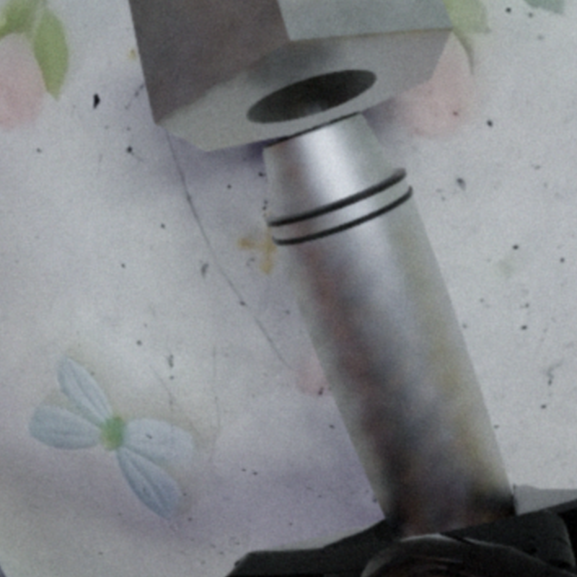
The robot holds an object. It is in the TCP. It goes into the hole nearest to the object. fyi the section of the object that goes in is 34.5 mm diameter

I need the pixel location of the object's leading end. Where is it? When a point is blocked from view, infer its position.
(310, 128)
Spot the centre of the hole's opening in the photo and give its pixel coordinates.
(312, 98)
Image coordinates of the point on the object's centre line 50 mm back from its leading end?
(382, 323)
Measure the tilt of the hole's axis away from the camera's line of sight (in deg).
74.8 degrees
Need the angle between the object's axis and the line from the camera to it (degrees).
89.3 degrees
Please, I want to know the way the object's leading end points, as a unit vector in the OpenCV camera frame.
[-0.34, -0.94, -0.05]
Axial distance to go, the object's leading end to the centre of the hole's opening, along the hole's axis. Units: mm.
10.6 mm
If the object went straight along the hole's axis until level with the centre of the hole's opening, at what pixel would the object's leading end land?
(297, 85)
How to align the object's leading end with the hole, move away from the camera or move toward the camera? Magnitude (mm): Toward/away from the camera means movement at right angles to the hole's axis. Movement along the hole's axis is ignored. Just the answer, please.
away, 14.5 mm
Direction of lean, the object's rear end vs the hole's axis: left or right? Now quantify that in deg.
right, 2.6 degrees
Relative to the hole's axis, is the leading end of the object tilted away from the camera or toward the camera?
toward
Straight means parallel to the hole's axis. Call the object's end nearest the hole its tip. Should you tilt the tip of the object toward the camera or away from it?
away
